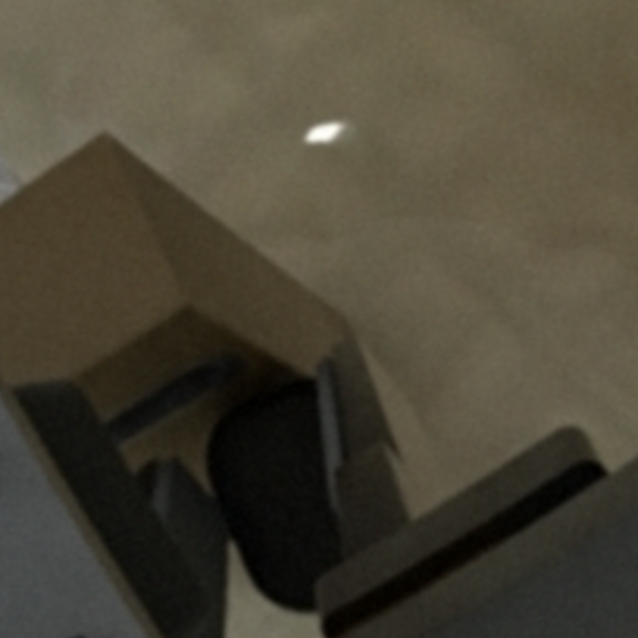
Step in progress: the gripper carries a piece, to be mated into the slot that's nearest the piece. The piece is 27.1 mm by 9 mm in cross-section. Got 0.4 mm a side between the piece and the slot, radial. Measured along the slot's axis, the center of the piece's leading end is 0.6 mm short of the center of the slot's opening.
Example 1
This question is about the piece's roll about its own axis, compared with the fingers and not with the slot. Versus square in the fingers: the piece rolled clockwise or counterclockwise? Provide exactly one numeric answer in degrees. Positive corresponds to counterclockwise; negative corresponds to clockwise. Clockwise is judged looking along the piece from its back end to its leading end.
-12
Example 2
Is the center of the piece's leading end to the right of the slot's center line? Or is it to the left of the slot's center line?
right
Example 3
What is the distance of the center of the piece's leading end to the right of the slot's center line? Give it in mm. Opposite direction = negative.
18
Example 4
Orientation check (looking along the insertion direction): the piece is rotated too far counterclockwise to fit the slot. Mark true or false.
False
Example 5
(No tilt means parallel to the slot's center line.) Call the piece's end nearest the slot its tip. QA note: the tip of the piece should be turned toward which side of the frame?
Left
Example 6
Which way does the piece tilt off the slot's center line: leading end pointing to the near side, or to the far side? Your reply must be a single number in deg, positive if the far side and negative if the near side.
-1
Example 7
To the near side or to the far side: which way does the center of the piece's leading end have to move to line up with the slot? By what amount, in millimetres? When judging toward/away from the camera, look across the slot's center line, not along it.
12 mm to the near side
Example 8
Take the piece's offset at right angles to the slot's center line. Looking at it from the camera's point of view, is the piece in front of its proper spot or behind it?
behind
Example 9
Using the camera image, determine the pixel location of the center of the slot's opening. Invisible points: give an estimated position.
(144, 415)
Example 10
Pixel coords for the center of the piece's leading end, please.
(266, 394)
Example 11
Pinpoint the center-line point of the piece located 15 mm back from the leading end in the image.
(302, 477)
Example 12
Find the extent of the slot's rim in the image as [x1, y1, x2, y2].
[63, 365, 225, 460]
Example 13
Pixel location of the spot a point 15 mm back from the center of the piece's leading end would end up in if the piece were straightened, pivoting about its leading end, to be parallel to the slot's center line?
(307, 474)
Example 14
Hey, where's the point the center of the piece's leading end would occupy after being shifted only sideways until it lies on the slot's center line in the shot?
(145, 418)
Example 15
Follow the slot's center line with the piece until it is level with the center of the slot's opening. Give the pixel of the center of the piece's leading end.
(264, 391)
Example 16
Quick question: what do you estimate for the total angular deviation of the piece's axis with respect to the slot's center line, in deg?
4
